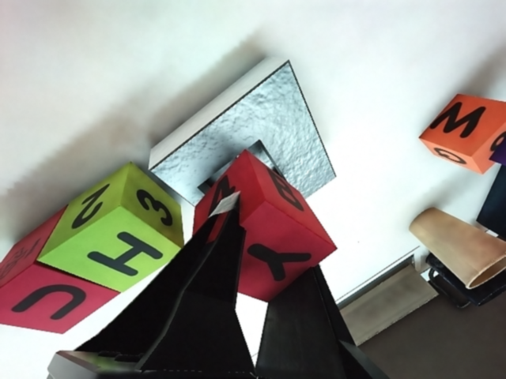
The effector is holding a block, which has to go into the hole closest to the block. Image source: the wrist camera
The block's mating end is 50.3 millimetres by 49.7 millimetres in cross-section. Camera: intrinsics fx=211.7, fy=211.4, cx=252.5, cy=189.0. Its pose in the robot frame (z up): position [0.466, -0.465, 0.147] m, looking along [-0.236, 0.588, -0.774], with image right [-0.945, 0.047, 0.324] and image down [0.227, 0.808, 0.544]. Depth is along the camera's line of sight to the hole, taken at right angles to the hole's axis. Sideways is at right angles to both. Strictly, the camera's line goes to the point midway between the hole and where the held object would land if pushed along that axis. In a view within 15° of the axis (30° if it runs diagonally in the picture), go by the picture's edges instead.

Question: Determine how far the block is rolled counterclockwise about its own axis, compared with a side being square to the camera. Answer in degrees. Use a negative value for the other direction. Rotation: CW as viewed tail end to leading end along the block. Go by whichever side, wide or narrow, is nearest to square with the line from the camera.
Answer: 35
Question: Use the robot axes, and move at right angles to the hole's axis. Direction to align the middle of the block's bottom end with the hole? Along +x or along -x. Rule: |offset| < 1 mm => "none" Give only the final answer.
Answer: -x
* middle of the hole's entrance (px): [248, 187]
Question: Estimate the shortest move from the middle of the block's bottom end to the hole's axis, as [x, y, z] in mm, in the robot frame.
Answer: [-3.7, 0.0, 0.0]
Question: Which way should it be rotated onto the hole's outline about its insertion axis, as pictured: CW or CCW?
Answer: CW
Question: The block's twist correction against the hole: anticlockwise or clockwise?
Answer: The twist correction is clockwise.
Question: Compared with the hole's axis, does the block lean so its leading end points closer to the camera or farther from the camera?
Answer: farther
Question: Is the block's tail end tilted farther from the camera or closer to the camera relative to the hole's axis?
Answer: closer
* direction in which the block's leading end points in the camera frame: [-0.18, -0.53, 0.83]
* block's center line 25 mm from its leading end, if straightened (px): [262, 224]
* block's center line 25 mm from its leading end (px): [255, 223]
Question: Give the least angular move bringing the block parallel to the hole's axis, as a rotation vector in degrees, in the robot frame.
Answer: [-3, -8, 0]
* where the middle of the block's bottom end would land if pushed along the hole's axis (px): [243, 188]
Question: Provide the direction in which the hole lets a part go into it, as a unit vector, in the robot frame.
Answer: [0.00, 0.00, -1.00]
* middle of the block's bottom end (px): [248, 198]
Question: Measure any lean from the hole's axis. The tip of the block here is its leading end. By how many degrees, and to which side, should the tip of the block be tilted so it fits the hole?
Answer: 7° to the left
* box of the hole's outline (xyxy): [196, 138, 291, 225]
